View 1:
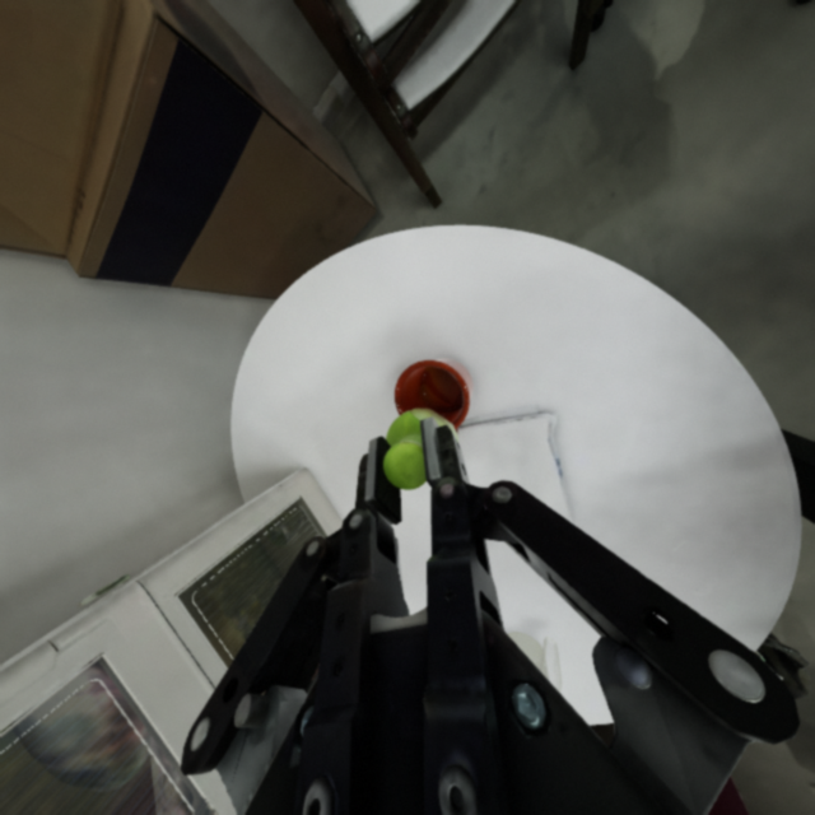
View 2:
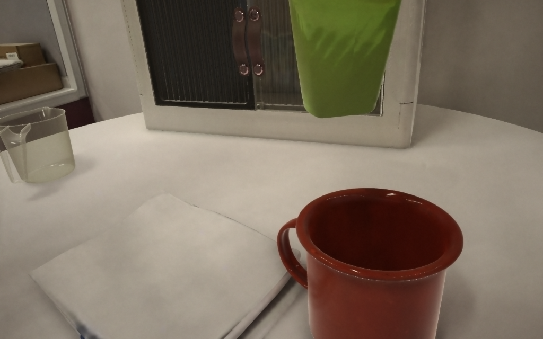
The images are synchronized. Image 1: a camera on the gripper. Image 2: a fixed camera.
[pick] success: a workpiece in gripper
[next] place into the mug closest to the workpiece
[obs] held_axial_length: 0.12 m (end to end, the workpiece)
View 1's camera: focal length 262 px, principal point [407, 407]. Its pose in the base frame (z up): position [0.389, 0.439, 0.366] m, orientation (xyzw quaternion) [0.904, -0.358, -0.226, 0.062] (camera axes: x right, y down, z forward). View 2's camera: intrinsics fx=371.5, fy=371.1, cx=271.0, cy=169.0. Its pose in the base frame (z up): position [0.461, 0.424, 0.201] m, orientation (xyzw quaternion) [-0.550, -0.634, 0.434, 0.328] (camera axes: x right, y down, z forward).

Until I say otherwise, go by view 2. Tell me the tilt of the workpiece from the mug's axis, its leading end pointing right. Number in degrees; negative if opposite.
-3
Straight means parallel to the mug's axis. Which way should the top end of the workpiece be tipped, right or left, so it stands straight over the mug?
It should be tipped left.
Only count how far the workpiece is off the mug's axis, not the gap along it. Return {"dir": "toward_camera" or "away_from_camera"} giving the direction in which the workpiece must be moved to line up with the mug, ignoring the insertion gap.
{"dir": "away_from_camera"}
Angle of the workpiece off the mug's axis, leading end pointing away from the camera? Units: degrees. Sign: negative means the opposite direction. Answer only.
15
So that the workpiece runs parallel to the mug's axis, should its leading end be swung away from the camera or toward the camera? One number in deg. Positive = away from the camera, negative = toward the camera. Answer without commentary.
-15
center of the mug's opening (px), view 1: [429, 399]
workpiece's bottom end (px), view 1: [434, 426]
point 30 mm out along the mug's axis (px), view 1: [421, 407]
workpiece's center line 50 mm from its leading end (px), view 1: [426, 436]
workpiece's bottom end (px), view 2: [339, 103]
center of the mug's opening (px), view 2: [375, 222]
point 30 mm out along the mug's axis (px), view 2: [378, 175]
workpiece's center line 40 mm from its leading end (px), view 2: [343, 14]
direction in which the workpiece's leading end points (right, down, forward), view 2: [0.07, 0.77, 0.64]
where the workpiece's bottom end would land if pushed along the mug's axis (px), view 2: [337, 237]
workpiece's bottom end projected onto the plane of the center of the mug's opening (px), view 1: [452, 404]
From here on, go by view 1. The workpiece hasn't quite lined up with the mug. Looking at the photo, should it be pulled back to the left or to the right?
It should be pulled back to the left.
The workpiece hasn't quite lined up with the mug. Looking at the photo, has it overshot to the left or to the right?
It has overshot to the right.
